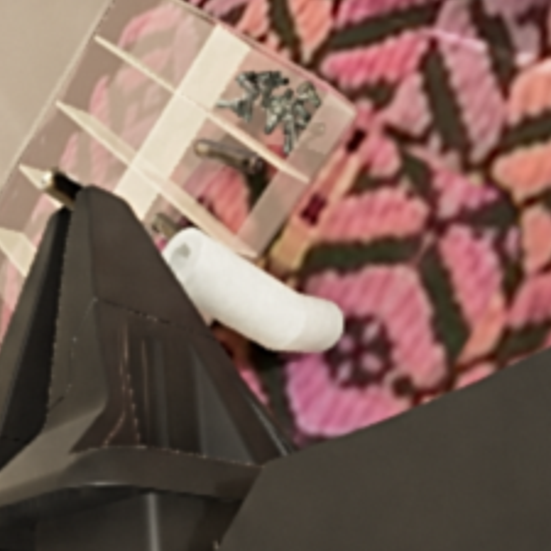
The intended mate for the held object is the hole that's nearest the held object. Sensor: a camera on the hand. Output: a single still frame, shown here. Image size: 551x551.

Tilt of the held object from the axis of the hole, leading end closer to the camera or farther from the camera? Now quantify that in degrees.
Closer, 1°

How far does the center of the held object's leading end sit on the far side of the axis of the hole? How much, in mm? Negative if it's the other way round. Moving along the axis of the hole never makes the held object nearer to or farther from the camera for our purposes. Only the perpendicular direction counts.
-3

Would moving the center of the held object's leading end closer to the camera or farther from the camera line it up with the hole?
Farther
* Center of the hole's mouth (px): (178, 258)
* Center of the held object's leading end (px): (144, 238)
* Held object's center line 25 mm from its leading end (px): (50, 179)
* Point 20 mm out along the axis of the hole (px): (110, 217)
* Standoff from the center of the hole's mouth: 12 mm
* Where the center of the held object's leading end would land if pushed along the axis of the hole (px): (185, 262)
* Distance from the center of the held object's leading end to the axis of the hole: 3 mm
